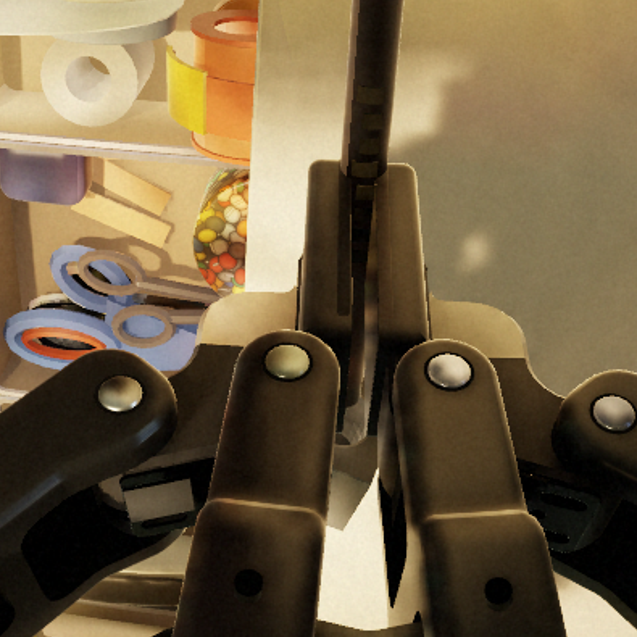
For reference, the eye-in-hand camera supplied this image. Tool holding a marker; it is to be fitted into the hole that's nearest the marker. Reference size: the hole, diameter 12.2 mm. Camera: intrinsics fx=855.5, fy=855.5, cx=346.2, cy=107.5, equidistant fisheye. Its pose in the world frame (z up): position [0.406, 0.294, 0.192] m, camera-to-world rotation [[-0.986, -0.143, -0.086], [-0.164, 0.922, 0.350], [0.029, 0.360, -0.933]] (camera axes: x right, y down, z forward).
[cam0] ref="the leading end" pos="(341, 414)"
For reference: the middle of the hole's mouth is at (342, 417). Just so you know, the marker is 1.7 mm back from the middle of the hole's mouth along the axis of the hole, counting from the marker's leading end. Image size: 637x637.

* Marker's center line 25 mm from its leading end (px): (349, 329)
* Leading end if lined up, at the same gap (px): (343, 413)
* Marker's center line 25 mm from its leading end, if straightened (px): (364, 358)
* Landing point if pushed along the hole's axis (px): (340, 418)

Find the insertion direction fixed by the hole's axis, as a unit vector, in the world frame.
[0.00, 0.91, -0.42]

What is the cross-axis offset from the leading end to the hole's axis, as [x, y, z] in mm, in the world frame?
[-0.3, -0.1, -0.2]

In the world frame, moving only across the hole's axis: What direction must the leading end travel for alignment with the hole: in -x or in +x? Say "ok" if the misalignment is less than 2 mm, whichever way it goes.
ok

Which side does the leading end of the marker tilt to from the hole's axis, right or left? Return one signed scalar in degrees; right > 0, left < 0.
10

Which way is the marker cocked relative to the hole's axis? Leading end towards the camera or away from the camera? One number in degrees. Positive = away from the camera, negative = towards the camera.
-11

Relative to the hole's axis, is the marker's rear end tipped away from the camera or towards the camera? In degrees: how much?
11° away
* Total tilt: 15°
